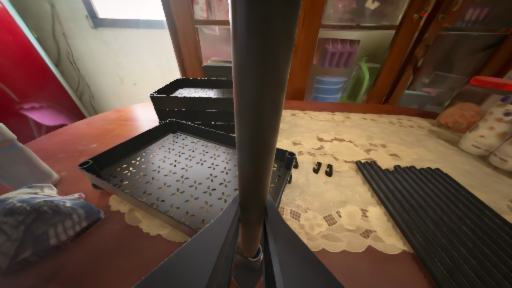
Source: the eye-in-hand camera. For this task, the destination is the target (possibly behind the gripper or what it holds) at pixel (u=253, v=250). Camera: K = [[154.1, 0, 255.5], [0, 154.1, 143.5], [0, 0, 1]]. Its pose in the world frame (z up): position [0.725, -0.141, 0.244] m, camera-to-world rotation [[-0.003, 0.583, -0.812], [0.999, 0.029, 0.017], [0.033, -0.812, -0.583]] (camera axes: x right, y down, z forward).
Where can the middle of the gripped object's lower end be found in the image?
x=249, y=249

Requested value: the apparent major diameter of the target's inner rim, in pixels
16

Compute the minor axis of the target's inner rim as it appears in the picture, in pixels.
14

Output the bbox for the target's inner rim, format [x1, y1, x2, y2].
[246, 242, 260, 258]

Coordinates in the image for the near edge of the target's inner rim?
x=253, y=258

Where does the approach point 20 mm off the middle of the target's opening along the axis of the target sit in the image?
x=254, y=241

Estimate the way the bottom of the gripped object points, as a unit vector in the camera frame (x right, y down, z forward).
[-0.05, 0.76, 0.65]

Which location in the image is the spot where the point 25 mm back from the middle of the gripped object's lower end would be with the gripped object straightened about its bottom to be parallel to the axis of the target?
x=250, y=238

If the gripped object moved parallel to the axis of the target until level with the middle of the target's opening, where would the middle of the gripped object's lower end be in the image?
x=249, y=251

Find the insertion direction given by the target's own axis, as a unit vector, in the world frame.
[0.00, 0.00, -1.00]

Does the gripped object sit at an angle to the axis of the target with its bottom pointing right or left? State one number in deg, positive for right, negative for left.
-1

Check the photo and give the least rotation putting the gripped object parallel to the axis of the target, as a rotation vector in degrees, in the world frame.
[1, -5, 0]

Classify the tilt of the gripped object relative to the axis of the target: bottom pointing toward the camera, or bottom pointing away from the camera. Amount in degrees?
5 degrees away

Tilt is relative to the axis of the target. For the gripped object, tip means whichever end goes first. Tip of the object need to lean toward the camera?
Yes

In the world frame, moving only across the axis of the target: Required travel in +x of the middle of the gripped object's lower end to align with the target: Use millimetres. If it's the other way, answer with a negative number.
-0.8
